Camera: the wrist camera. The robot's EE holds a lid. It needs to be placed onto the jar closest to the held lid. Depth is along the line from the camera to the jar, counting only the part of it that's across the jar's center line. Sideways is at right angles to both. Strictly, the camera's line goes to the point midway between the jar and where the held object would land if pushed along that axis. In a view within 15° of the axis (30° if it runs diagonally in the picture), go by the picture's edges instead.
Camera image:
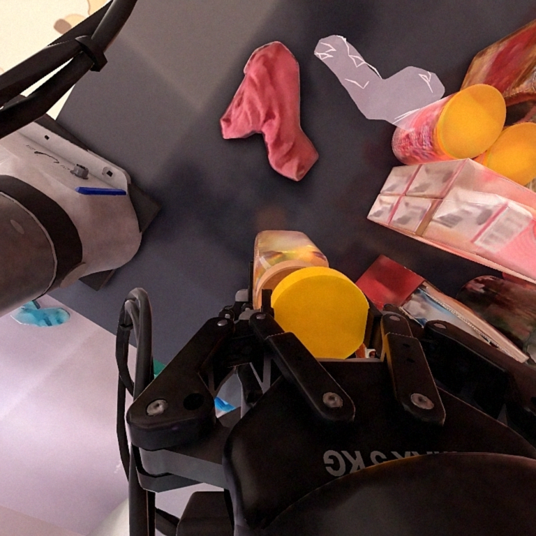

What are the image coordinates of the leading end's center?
(314, 311)

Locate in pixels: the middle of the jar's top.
(294, 302)

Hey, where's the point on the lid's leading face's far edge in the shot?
(327, 348)

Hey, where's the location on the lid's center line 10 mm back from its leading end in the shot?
(317, 318)

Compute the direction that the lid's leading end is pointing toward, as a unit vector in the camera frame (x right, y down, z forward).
[-0.01, -0.28, 0.96]

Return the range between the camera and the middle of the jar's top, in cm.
17.0 cm

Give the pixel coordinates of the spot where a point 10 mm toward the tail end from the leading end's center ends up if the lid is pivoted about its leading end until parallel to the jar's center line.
(318, 319)

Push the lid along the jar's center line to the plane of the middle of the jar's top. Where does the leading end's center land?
(309, 299)

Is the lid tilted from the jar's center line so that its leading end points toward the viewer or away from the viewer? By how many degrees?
4 deg away

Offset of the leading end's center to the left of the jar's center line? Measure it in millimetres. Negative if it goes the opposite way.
-10.0
